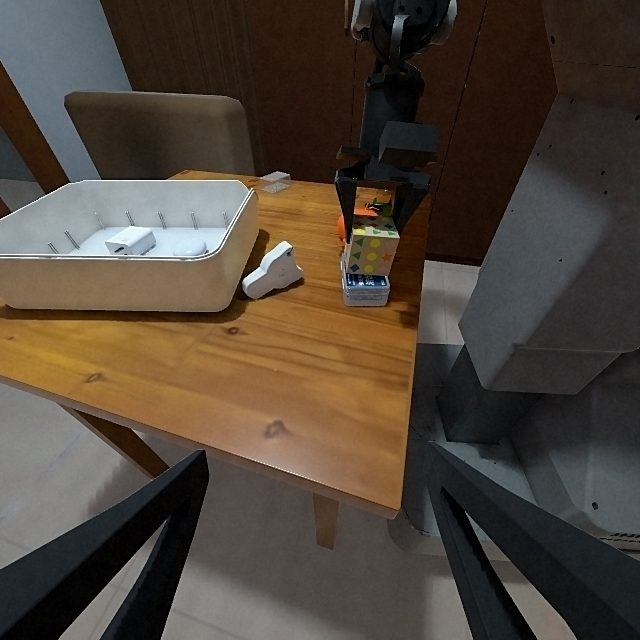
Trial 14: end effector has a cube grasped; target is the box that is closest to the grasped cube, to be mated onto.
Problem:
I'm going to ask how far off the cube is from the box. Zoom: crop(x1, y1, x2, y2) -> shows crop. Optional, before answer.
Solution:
crop(300, 200, 400, 300)
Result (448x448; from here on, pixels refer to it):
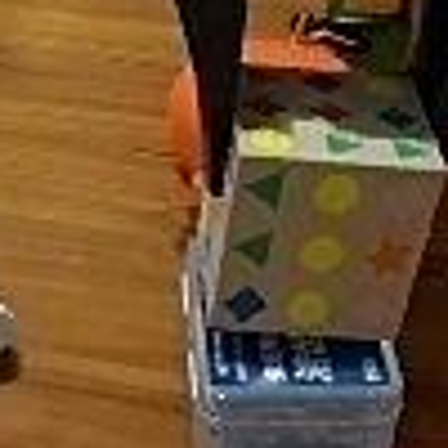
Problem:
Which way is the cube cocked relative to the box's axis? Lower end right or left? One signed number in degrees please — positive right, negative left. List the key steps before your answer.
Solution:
Lower end at (292, 282)
50 mm back along its center line: (327, 129)
If it were straight, that would be at (309, 127)
The difference has a component of 17.3 px right
At about 3.65 px/mm, that's 17.3 / 3.65 = 4.7 mm
Its back end leans asin(4.7 / 50) = 5° that way, so its lower end points left
Answer: -5
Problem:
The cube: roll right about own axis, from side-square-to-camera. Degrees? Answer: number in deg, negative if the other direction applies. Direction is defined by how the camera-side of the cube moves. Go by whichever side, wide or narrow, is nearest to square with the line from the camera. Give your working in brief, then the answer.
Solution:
Across its lower end, its midline runs from (202, 276) to (380, 289)
Square to the camera, that would run from (203, 264) to (381, 301)
So it's rolled about 13° right
Answer: 13
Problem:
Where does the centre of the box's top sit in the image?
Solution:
(288, 307)
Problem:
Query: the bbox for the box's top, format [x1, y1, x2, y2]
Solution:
[185, 231, 408, 396]
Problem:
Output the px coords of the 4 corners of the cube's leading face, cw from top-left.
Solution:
(197, 228), (367, 241), (395, 342), (208, 329)
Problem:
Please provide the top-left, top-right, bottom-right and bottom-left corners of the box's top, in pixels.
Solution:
(185, 232), (360, 231), (408, 394), (202, 396)
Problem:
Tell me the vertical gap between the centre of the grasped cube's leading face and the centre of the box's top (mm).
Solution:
8.4 mm
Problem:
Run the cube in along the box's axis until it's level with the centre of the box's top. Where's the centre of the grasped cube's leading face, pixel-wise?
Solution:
(289, 306)
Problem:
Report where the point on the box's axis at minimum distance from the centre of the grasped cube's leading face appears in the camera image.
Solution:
(290, 283)
